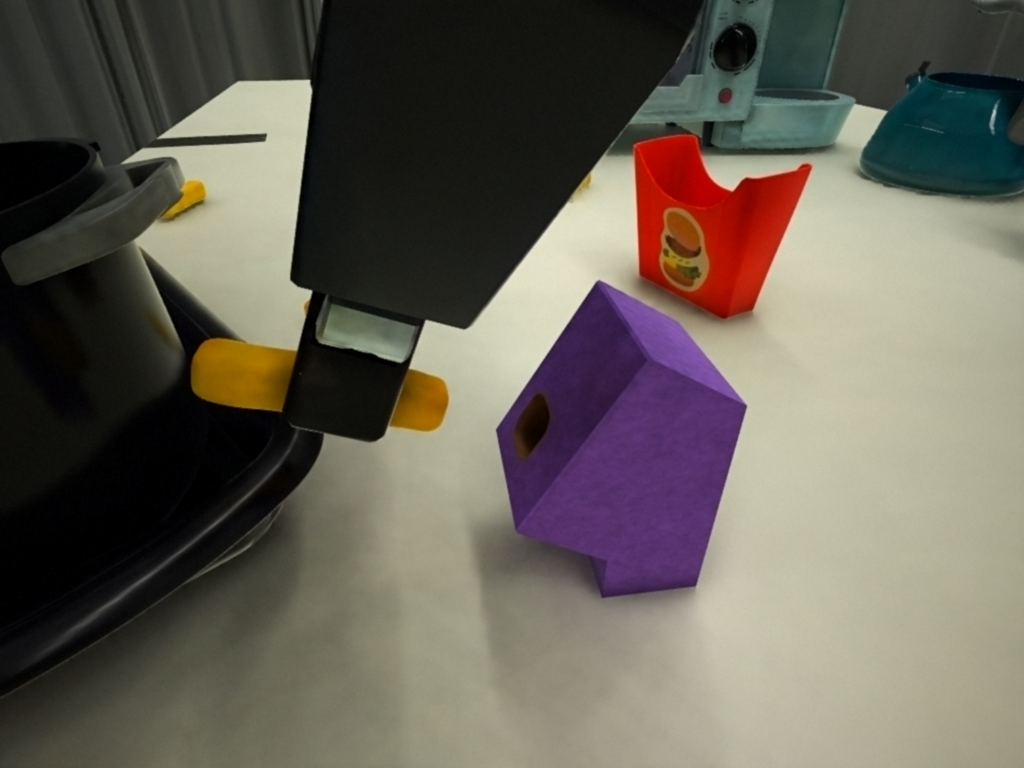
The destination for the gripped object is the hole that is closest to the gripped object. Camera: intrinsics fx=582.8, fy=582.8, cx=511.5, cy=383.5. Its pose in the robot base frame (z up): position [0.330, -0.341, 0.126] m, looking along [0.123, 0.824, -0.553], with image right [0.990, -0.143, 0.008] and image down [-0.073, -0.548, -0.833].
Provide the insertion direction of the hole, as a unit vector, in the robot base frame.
[0.87, 0.00, -0.50]

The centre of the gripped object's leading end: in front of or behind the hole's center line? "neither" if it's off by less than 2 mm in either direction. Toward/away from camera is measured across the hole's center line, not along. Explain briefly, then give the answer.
Leading end at (445, 405), hole at (531, 425)
Gap along the axis ≈ 20.7 mm
Pushed straight in, it lands at (520, 433)
Its miss has a component of 7.2 px away from the viewer
Scale that way ≈ 1.75 px/mm
Offset = 7.2 / 1.75 = 4.1 mm
So: behind

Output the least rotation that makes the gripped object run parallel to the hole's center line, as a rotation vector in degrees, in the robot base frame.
[0, 14, 0]

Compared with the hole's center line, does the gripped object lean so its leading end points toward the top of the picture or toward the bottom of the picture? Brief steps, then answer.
Leading end at (445, 405)
50 mm back along its center line: (215, 369)
If it were straight, that would be at (224, 321)
The difference has a component of 50.3 px toward the bottom of the picture
At about 4.85 px/mm, that's 50.3 / 4.85 = 10.4 mm
Its back end leans asin(10.4 / 50) = 12° that way, so its leading end points toward the top of the picture
So: up

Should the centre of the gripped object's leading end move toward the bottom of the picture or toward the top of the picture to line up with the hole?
up

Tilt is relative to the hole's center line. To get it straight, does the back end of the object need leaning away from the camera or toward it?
Toward the camera

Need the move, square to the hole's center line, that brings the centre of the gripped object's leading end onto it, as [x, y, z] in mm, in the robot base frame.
[2.3, -2.1, 4.0]
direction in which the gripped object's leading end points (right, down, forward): [0.95, 0.16, 0.26]
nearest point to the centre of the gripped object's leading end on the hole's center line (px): (455, 395)
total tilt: 14 degrees
